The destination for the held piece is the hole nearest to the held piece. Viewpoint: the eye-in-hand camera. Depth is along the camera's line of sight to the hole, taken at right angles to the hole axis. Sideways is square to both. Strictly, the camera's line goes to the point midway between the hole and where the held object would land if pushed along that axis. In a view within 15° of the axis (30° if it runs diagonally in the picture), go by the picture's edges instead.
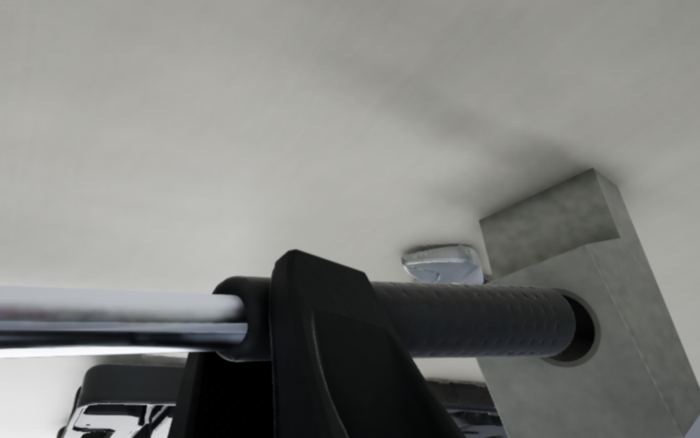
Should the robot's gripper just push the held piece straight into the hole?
Not yet. Tilt the held piece's tail end 10° toward the bottom of the picture, pivoting on its leading end. Move the held piece 3.8 mm toward the bottom of the picture and 3.2 mm further from the camera. Then push it straight in.
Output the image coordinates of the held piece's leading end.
(543, 321)
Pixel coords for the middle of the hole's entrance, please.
(558, 327)
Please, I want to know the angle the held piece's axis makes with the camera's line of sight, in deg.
25
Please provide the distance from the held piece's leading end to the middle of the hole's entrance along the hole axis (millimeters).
17.2
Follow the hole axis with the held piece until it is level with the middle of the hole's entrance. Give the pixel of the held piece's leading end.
(561, 313)
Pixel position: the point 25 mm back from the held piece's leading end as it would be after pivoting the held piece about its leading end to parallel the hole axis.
(512, 333)
